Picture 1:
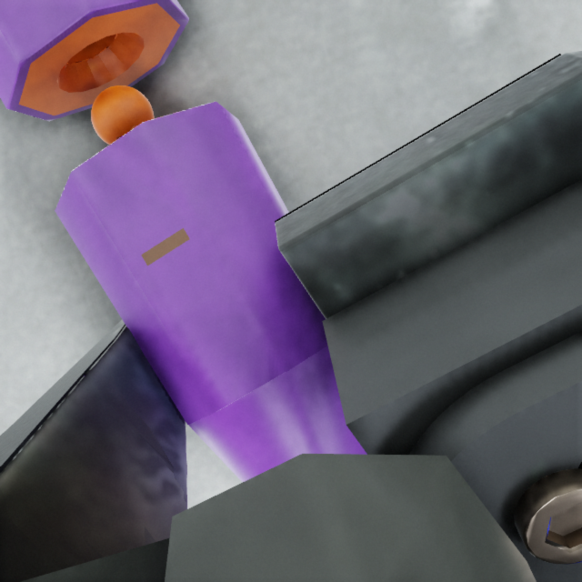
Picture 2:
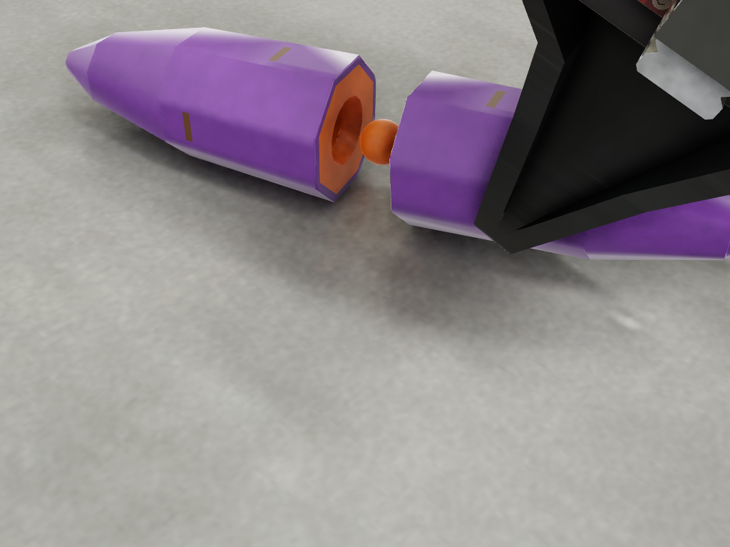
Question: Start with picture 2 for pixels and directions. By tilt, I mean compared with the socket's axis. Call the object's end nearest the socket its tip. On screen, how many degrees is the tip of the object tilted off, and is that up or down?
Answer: 3°, down
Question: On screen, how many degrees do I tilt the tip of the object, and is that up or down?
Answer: 3°, up
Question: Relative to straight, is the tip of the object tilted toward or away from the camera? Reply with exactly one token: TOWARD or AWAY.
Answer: AWAY
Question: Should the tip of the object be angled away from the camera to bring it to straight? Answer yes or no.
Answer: no
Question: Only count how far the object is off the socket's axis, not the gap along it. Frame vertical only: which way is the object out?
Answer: Toward the bottom
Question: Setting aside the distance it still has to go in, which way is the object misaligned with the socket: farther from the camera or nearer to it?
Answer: Nearer
